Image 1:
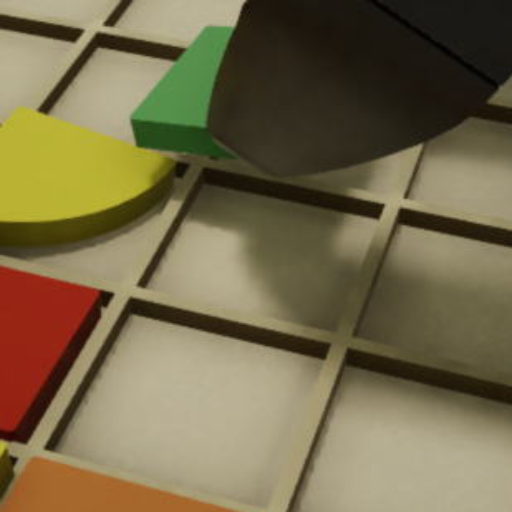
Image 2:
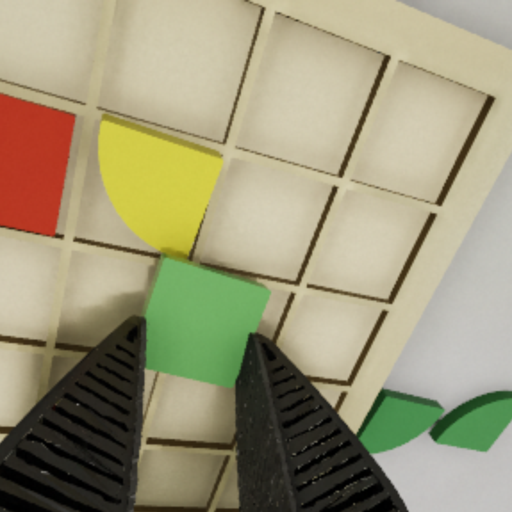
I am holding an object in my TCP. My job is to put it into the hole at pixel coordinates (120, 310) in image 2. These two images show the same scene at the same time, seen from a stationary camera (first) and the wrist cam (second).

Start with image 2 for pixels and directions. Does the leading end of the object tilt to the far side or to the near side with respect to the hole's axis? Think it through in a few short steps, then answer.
Leading end at (197, 320)
10 mm back along its center line: (205, 335)
If it were straight, that would be at (203, 342)
The difference has a component of 6.1 px to the near side
At about 3.74 px/mm, that's 6.1 / 3.74 = 1.6 mm
Its rear end leans asin(1.6 / 10) = 9° that way, so its leading end points to the far side
Answer: Far side

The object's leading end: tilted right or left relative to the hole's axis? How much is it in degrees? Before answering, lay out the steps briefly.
Leading end at (197, 320)
10 mm back along its center line: (205, 335)
If it were straight, that would be at (203, 342)
The difference has a component of 2.7 px right
At about 4.49 px/mm, that's 2.7 / 4.49 = 0.6 mm
Its rear end leans asin(0.6 / 10) = 3° that way, so its leading end points left
Answer: 3 degrees left

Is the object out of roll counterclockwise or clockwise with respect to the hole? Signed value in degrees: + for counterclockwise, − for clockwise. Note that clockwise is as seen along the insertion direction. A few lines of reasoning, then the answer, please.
Across its leading end, its midline runs from (179, 368) to (215, 269)
Matched to the hole, that would run from (184, 369) to (210, 267)
So it's rolled about 6° clockwise
Answer: -6

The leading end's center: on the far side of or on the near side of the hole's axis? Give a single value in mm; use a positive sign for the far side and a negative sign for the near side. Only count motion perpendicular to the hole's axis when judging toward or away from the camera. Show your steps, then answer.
Image 2: leading end at (197, 320), hole at (120, 310)
Image 1: leading end at (255, 105), hole at (265, 243)
Let g be the gap along the axis, d the offset away from image 2's camera, and s the offset to the right in image 2
s ≈ 17.9 mm
In image 2 it looks 3.1 mm out along the axis: 0.49 g + 0.87 d - 0.12 s = 3.1
In image 1 it looks 19.9 mm out along the axis: 0.76 g + 0.06 d + 0.64 s = 19.9
Solving: g = 11.1 mm, d = -0.2 mm
Answer: -0.2
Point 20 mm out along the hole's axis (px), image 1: (267, 126)
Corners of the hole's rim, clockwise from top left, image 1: (203, 166), (387, 204), (336, 333), (133, 286)
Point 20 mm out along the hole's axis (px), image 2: (123, 355)
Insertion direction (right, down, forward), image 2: [-0.22, -0.50, 0.84]
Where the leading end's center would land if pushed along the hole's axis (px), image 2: (190, 298)
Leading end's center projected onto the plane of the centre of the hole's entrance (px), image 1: (254, 166)

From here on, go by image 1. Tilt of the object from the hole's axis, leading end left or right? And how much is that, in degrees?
10 degrees right

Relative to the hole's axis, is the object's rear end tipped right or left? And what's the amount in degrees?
10 degrees left

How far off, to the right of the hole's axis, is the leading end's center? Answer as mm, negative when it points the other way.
-1.8

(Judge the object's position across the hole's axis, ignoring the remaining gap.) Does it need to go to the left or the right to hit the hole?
right
